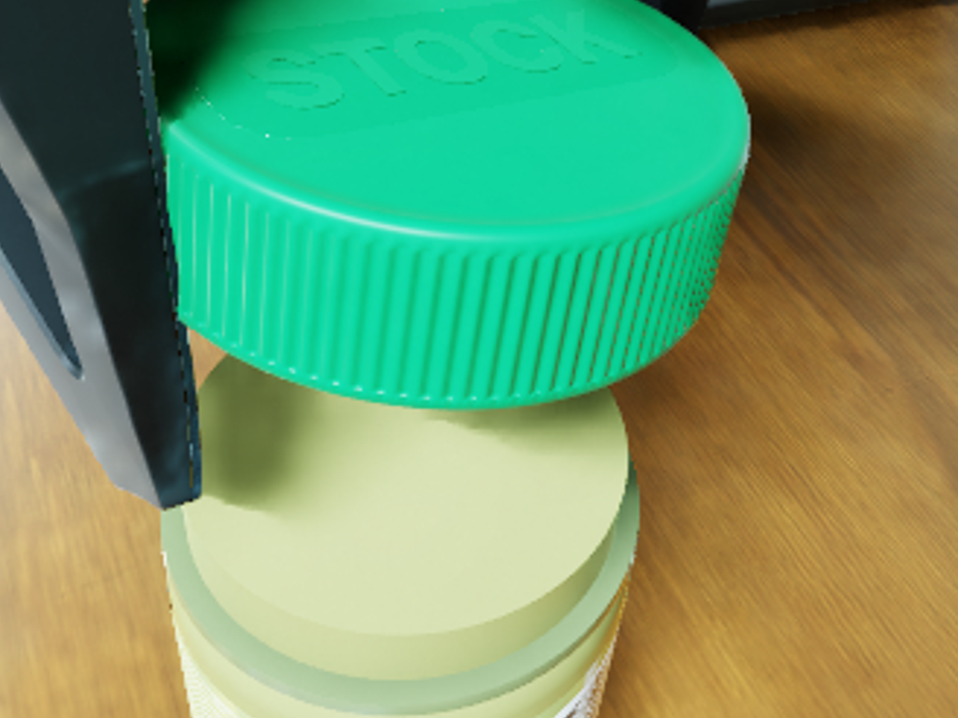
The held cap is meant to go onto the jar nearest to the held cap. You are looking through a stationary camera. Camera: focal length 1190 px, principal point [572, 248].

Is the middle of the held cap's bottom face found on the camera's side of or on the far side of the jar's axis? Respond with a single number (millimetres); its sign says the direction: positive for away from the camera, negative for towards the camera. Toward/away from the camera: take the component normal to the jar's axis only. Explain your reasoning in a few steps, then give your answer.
Lower end at [430, 210], jar at [408, 436]
Gap along the axis ≈ 37.3 mm
Pushed straight on, it lands at [421, 423]
Its miss has a component of 13.3 px away from the camera
Scale that way ≈ 5.69 px/mm
Offset = 13.3 / 5.69 = 2.3 mm
Answer: 2.3

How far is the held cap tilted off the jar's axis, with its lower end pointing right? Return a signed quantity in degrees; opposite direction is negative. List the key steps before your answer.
Lower end at [430, 210]
20 mm back along its center line: [450, 55]
If it were straight, that would be at [437, 62]
The difference has a component of 13.3 px right
At about 9.53 px/mm, that's 13.3 / 9.53 = 1.4 mm
Its rear end leans asin(1.4 / 20) = 4° that way, so its lower end points left
Answer: -4

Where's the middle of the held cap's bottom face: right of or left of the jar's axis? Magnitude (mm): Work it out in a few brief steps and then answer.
Lower end at [430, 210], jar at [408, 436]
Gap along the axis ≈ 37.3 mm
Pushed straight on, it lands at [421, 423]
Its miss has a component of 12.3 px right
Scale that way ≈ 7.46 px/mm
Offset = 12.3 / 7.46 = 1.6 mm
Answer: Right, 1.6 mm

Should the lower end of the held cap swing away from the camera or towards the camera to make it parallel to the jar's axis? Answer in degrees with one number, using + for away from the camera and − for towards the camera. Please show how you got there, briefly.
If it were straight, the held cap would be seen about 51° from end-on
It's seen about 56° from end-on
Its rear end leans 56 - 51 = 5° away from the camera, so its lower end points towards the camera
Answer: 5
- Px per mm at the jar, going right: 7.5
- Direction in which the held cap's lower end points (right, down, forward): [-0.17, 0.81, 0.56]
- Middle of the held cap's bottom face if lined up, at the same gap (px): [415, 223]
